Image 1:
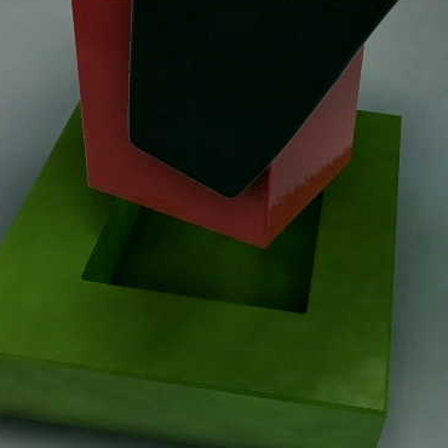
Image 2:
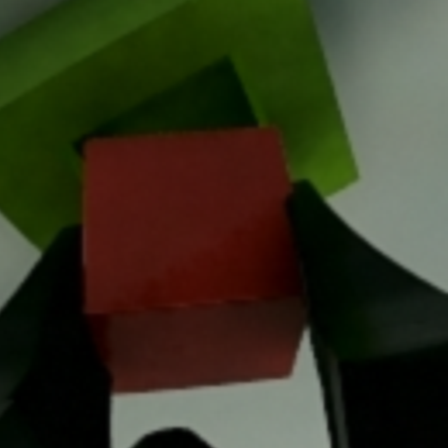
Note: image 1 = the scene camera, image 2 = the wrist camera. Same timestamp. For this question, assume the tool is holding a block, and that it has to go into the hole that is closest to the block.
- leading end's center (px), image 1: (227, 174)
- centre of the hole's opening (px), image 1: (216, 212)
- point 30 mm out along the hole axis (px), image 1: (212, 106)
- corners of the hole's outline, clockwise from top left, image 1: (143, 130), (329, 156), (306, 314), (79, 280)
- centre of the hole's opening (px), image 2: (183, 162)
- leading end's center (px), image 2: (183, 190)
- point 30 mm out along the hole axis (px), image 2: (229, 253)
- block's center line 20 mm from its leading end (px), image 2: (191, 265)
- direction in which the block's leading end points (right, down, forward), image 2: [-0.15, -0.81, 0.57]
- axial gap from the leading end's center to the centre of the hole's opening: 0.0097 m
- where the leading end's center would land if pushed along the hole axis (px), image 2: (169, 163)
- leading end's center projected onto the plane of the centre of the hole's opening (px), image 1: (227, 204)

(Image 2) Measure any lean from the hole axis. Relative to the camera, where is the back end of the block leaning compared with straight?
Away from the camera

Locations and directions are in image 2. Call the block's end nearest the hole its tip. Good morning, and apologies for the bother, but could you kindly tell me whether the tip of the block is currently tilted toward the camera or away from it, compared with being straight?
Toward

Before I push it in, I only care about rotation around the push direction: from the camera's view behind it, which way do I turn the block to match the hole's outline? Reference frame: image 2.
Counterclockwise

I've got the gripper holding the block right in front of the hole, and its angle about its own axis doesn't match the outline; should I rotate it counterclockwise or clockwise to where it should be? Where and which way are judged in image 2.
Rotate it 20.0° counterclockwise.

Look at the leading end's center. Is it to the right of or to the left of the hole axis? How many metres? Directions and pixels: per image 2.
0.0029 m left

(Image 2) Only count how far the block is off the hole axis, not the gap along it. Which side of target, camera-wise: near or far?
Near.

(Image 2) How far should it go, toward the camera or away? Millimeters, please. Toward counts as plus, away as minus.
-1.8 mm

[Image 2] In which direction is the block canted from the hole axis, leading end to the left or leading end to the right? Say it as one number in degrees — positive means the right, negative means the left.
+15.9

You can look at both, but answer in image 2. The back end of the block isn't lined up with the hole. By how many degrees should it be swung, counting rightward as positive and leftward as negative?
+15.9°

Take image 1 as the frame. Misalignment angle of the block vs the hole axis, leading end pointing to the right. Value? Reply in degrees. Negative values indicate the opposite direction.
-1.8

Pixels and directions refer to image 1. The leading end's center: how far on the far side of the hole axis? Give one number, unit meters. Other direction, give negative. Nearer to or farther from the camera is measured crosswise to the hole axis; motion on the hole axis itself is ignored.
+0.0023

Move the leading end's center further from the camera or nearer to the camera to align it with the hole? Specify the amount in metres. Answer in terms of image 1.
0.0023 m nearer
